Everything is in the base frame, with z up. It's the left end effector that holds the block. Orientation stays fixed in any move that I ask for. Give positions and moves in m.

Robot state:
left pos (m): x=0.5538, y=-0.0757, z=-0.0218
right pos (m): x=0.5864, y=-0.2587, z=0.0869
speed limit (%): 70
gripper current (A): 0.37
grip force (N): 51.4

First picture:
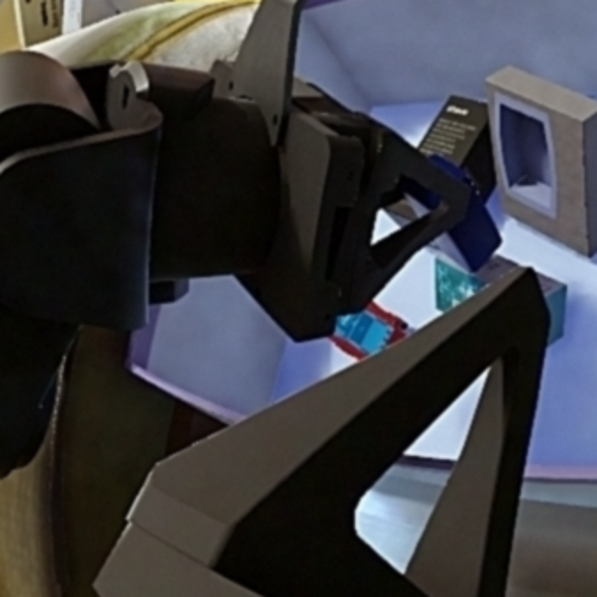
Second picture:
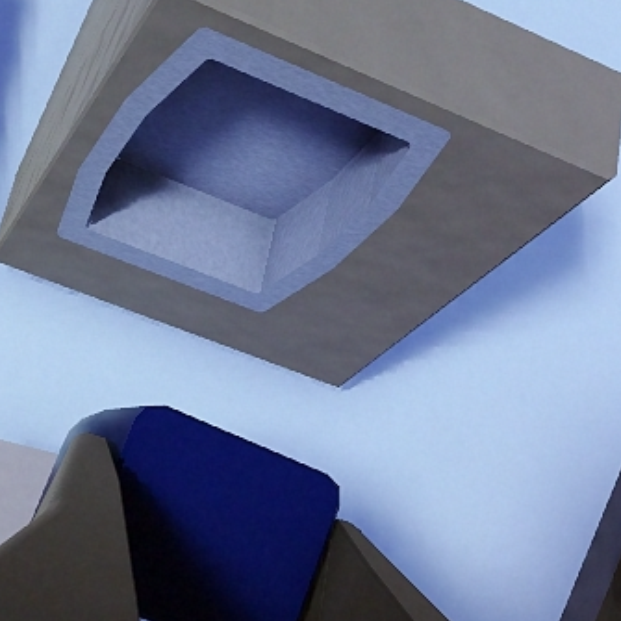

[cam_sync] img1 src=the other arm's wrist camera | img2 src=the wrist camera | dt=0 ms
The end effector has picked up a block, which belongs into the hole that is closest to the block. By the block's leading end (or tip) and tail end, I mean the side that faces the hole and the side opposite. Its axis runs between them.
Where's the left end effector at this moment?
x=0.5538, y=-0.0757, z=-0.0218
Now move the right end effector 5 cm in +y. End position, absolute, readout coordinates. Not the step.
x=0.5864, y=-0.2087, z=0.0869
